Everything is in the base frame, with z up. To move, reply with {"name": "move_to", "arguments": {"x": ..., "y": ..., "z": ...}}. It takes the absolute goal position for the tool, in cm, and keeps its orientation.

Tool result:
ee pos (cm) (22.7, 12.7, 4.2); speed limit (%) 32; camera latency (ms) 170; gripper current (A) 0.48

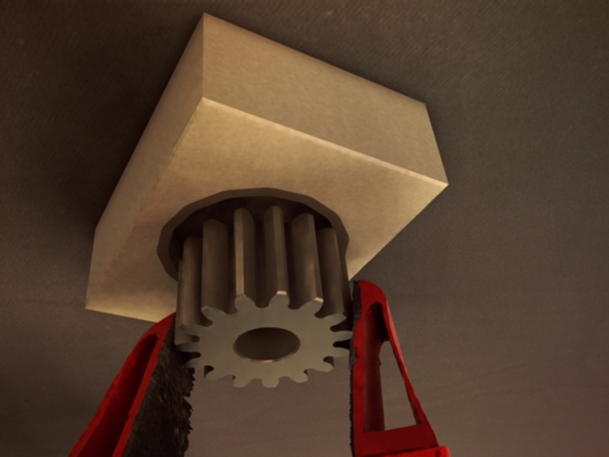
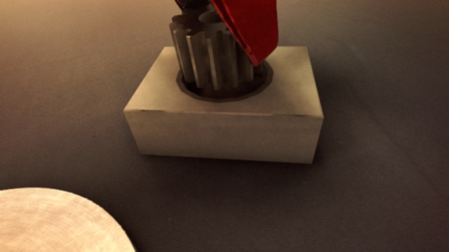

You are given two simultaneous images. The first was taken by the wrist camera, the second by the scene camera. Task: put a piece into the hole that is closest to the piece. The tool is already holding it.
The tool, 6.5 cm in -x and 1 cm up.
{"name": "move_to", "arguments": {"x": 16.2, "y": 12.7, "z": 5.2}}
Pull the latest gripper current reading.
0.48 A
